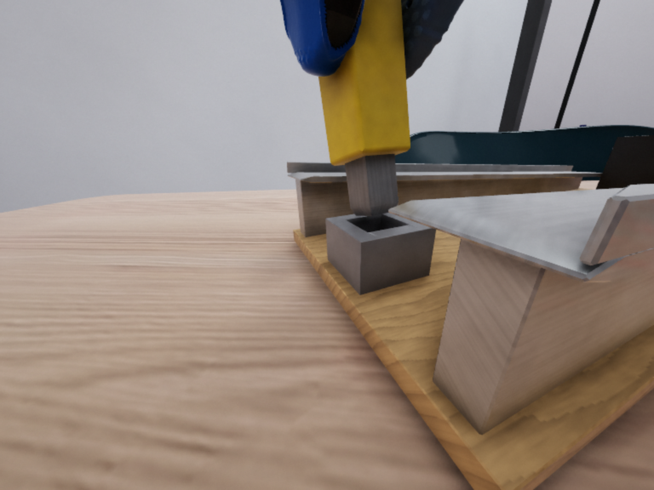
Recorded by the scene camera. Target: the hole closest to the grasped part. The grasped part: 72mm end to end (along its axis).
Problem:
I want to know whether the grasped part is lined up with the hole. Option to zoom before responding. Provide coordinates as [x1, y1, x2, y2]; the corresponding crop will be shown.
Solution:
[230, 30, 470, 270]
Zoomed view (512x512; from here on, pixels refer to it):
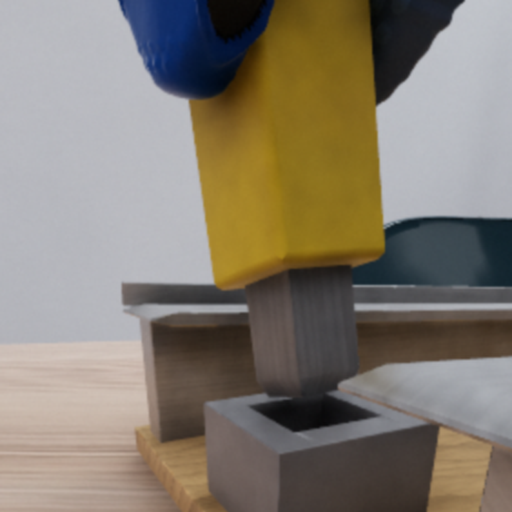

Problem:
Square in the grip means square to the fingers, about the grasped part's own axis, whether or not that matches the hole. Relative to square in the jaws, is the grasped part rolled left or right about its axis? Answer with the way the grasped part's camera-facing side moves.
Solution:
Left

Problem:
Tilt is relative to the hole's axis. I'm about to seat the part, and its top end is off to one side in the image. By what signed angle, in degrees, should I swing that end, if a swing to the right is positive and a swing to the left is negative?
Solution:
7.9°

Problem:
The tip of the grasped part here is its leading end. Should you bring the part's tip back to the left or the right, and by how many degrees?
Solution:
The left, 7.9°

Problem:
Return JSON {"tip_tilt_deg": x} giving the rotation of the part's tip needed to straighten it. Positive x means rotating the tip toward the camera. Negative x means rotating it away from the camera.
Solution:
{"tip_tilt_deg": -8.9}

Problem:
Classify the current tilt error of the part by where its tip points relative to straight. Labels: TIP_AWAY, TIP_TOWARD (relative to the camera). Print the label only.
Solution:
TIP_TOWARD

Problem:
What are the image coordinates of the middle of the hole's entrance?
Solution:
x=311, y=410

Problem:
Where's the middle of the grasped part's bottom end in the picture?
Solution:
x=308, y=392

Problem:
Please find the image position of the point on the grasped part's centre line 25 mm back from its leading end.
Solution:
x=291, y=230

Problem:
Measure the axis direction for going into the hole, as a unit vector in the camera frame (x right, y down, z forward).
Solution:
[0.05, 0.92, 0.39]

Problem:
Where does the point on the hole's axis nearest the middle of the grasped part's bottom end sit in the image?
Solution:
x=311, y=392

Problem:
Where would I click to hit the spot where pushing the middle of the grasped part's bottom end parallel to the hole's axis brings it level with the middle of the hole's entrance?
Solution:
x=307, y=410

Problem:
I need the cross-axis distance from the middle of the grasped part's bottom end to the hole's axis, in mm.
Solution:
0.6 mm
